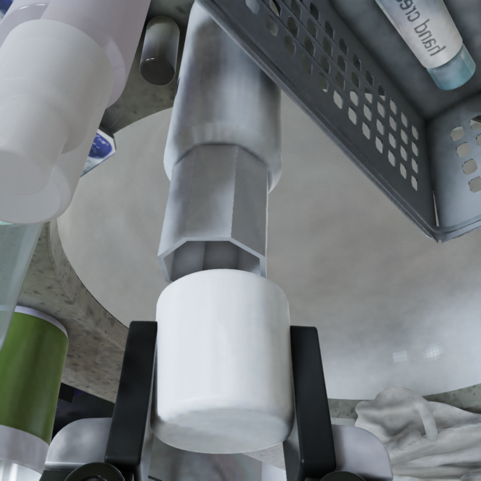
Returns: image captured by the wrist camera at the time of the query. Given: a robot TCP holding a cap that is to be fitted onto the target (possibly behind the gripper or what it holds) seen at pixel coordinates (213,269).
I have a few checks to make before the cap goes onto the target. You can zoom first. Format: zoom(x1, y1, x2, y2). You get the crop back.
zoom(20, 200, 300, 480)
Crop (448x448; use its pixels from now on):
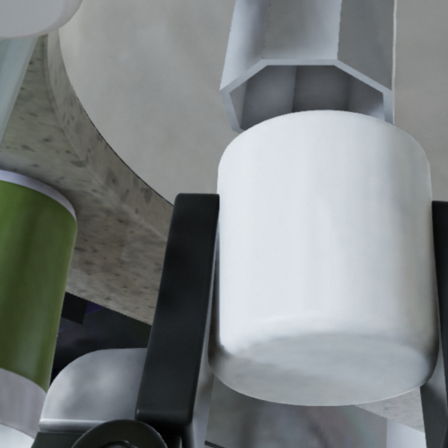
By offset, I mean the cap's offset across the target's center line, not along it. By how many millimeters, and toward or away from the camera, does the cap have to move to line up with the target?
8.6 mm toward the camera.
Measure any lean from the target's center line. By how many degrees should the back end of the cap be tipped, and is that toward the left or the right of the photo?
4°, toward the left.
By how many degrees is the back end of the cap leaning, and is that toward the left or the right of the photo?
4°, toward the right.
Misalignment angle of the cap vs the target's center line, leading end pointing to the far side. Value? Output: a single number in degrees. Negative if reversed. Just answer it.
+1
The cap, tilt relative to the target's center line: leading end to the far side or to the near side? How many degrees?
far side, 1°
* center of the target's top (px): (308, 111)
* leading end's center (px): (324, 164)
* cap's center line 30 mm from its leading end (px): (323, 343)
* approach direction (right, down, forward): [0.05, -0.79, 0.61]
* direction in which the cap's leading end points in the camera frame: [-0.02, -0.78, 0.62]
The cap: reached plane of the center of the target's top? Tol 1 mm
no
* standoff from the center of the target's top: 4.4 mm
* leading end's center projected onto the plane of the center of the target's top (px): (326, 141)
